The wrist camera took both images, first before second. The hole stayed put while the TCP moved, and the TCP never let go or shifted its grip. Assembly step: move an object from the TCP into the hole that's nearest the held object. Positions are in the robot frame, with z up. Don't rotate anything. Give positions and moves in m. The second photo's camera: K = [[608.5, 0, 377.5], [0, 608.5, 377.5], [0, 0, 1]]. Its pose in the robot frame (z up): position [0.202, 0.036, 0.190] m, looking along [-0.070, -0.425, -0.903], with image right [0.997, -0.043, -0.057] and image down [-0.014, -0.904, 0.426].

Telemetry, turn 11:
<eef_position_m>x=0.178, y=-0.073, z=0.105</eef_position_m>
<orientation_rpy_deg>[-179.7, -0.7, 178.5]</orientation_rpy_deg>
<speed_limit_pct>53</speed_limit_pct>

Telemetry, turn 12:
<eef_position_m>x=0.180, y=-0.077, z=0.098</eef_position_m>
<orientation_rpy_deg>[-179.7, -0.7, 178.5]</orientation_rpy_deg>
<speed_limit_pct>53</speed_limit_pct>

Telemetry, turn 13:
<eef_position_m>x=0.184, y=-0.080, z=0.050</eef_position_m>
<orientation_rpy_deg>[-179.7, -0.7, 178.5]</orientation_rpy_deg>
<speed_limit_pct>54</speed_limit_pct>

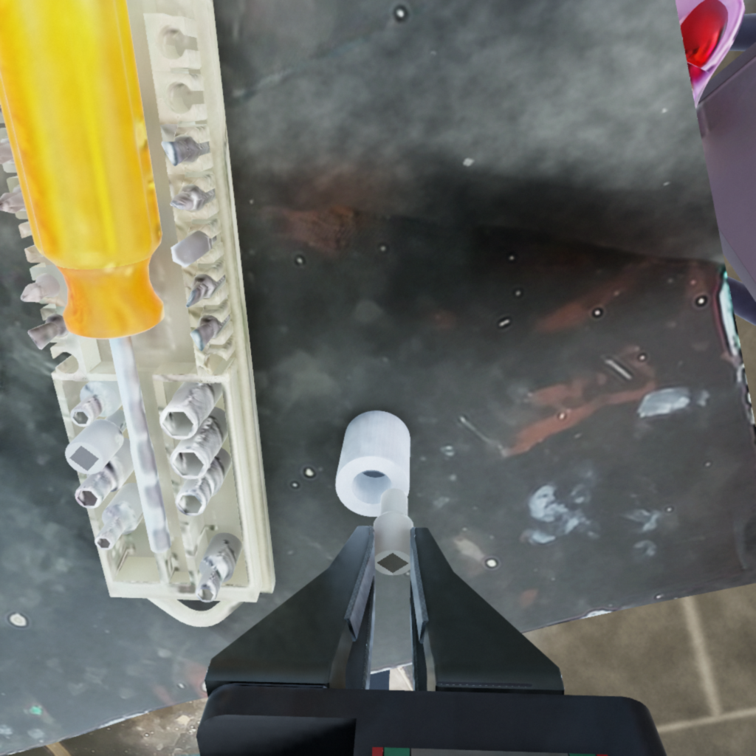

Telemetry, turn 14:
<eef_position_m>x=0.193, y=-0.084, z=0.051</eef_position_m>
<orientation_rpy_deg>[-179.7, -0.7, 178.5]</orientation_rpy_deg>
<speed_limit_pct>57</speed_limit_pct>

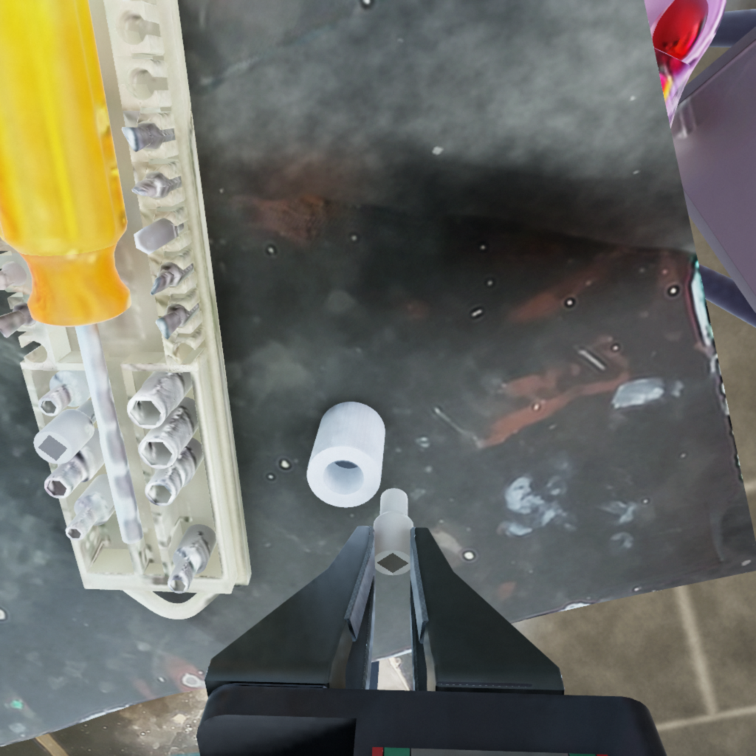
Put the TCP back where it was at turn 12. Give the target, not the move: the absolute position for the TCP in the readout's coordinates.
x=0.180, y=-0.077, z=0.098

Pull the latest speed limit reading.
57%
